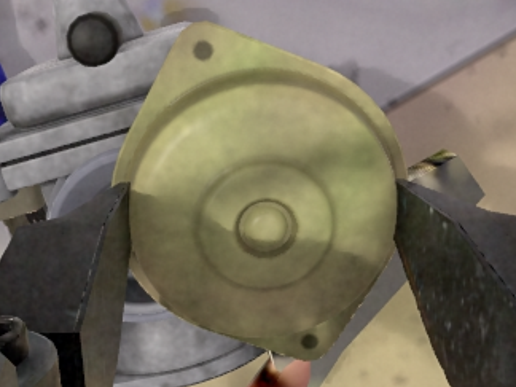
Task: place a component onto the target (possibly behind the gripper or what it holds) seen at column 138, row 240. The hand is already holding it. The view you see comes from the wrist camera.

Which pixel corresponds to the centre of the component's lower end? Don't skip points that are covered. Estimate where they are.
[259, 205]
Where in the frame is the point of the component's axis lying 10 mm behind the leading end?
[265, 225]
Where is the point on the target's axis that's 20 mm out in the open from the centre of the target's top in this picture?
[131, 279]
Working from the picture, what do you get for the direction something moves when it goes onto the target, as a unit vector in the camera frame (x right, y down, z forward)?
[-0.03, -0.31, 0.95]
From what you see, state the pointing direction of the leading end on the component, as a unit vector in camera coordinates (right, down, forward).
[-0.02, -0.37, 0.93]
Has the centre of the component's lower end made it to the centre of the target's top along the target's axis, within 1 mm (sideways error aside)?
No
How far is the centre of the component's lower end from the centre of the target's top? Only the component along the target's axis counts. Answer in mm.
5.9 mm
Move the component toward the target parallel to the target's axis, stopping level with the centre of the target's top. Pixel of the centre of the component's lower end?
[256, 196]
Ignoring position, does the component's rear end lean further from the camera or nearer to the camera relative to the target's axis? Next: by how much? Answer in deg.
Further, 3°
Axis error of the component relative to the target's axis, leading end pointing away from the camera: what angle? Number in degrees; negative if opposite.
-3
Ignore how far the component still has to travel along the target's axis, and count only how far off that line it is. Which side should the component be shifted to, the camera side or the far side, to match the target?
The far side, 7.1 mm.
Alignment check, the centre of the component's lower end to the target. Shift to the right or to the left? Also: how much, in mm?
Left, 22.4 mm
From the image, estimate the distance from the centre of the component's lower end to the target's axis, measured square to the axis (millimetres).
23.5 mm
